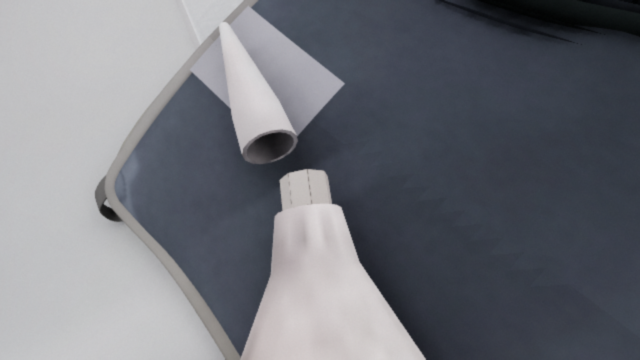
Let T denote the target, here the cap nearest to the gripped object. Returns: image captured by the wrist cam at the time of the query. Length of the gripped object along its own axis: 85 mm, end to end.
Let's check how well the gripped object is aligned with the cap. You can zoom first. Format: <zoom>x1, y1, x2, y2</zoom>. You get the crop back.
<zoom>180, 0, 520, 340</zoom>
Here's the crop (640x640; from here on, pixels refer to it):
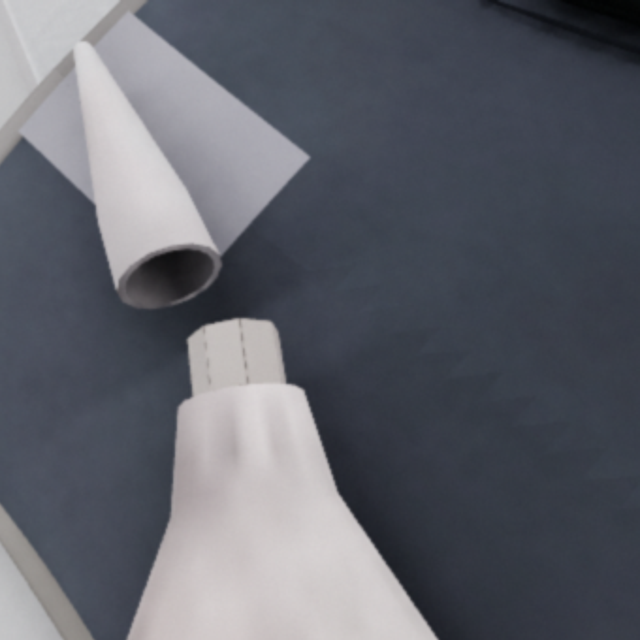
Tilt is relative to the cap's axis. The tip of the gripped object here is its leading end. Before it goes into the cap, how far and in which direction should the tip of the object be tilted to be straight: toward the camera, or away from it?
4° away from the camera
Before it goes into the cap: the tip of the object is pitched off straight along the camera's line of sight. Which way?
Toward the lens
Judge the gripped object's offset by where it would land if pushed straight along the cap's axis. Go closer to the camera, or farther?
Farther.
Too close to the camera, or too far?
Too close.
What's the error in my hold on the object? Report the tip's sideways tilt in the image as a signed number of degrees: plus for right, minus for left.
14°
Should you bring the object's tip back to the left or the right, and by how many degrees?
The left, 14°
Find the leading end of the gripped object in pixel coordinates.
(233, 335)
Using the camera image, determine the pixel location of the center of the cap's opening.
(170, 278)
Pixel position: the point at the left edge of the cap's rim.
(127, 295)
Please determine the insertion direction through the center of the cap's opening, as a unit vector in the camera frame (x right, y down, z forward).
[-0.37, -0.85, 0.38]
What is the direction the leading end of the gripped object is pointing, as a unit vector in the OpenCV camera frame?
[-0.14, -0.93, 0.33]
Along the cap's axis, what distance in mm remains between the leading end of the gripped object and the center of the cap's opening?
13.8 mm
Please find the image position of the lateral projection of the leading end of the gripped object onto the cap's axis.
(202, 360)
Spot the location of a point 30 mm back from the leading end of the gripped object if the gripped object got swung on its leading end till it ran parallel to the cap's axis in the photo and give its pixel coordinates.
(329, 566)
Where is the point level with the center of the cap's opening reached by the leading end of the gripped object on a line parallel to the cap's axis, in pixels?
(198, 251)
